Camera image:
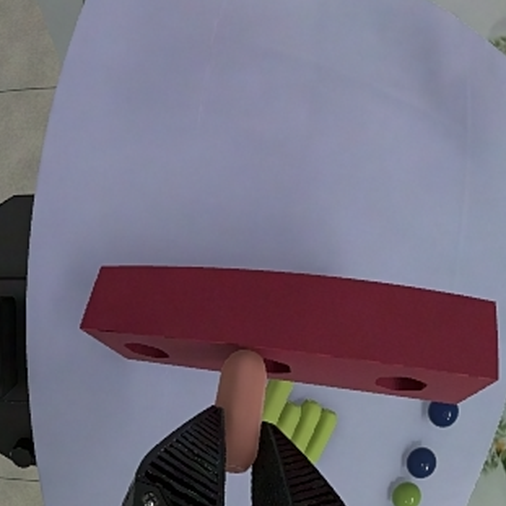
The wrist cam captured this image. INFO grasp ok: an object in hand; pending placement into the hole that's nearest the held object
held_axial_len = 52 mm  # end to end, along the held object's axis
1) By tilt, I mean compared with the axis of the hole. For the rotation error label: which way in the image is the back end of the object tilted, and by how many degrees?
Right, 2°
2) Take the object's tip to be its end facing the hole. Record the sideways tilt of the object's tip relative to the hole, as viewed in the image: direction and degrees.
Left, 2°
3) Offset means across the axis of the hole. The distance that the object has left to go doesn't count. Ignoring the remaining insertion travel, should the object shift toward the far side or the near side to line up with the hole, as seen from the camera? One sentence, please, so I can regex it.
It should shift toward the far side.
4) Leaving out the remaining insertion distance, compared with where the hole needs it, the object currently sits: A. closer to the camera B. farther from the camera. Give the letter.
A
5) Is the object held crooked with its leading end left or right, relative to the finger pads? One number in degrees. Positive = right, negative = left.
0
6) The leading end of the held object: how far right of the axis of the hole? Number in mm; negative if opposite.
-9.3
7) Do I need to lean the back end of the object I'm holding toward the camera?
No.
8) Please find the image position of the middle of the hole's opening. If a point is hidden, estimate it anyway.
(265, 366)
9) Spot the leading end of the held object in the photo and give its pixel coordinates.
(247, 357)
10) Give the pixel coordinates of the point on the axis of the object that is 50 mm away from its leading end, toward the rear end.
(230, 463)
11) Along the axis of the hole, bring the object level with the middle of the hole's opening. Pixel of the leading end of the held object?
(247, 353)
